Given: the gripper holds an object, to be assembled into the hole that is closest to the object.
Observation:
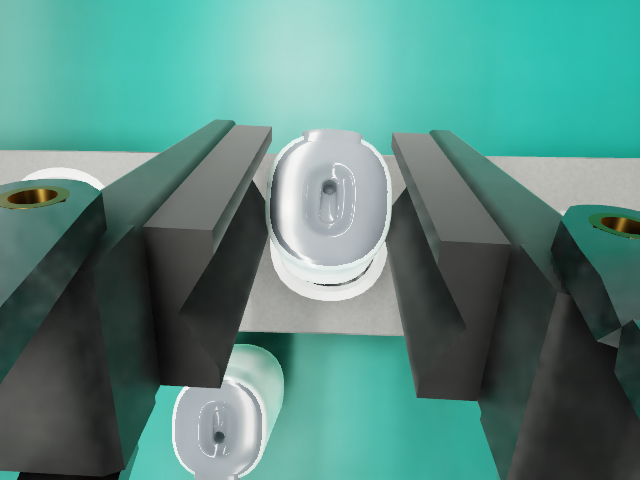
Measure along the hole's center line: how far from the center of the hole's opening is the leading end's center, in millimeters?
Hard to tell from nearly end-on: roughly 0 to 9 mm. A look from the side would settle it.

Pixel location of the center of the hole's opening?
(329, 236)

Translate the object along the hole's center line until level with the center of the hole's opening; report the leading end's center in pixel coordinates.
(327, 228)

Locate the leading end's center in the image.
(327, 228)

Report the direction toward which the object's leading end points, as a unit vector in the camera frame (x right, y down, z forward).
[0.00, 0.15, 0.99]

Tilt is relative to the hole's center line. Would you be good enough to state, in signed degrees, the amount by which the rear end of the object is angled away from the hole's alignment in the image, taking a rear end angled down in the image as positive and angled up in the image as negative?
-10°

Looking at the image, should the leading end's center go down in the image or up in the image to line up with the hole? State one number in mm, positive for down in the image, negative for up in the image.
2

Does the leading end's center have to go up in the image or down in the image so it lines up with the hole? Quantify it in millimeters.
down, 2 mm

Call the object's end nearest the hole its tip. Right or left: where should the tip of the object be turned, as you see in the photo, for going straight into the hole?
right

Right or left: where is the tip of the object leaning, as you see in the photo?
left
